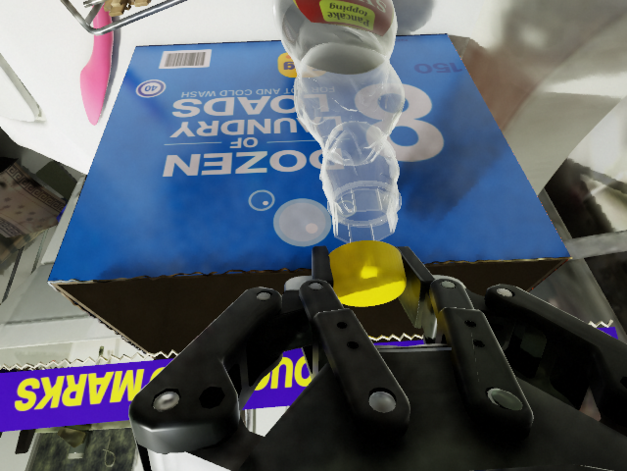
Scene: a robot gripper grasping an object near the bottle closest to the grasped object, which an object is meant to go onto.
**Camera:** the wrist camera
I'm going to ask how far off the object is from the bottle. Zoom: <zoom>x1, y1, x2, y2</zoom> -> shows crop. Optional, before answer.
<zoom>280, 190, 430, 340</zoom>
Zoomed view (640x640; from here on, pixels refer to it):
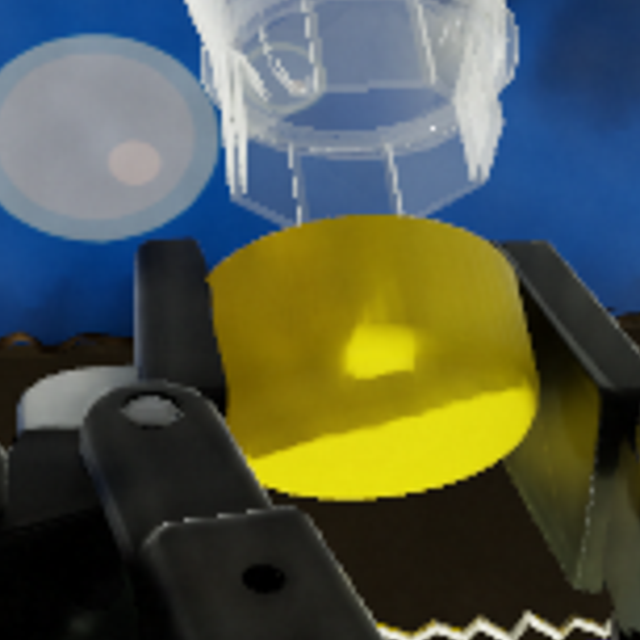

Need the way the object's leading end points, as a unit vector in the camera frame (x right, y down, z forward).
[-0.04, -0.80, 0.60]

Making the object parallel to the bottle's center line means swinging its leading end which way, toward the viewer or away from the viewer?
toward

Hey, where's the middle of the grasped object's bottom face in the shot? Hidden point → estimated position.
[353, 304]

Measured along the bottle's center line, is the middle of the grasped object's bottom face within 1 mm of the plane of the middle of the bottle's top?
no

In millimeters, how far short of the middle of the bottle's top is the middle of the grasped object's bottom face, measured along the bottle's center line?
11.8 mm

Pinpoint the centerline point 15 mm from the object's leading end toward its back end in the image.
[371, 428]

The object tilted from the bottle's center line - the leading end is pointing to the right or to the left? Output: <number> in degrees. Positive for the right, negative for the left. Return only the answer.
0

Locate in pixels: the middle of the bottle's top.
[363, 162]

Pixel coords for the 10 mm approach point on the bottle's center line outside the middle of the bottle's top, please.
[376, 242]

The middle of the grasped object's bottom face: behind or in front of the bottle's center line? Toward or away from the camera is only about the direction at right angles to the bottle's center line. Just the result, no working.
behind

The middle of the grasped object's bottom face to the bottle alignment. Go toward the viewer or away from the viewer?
toward

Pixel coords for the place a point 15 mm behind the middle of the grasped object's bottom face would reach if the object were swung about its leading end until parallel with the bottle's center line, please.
[372, 431]

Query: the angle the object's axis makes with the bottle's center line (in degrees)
3°
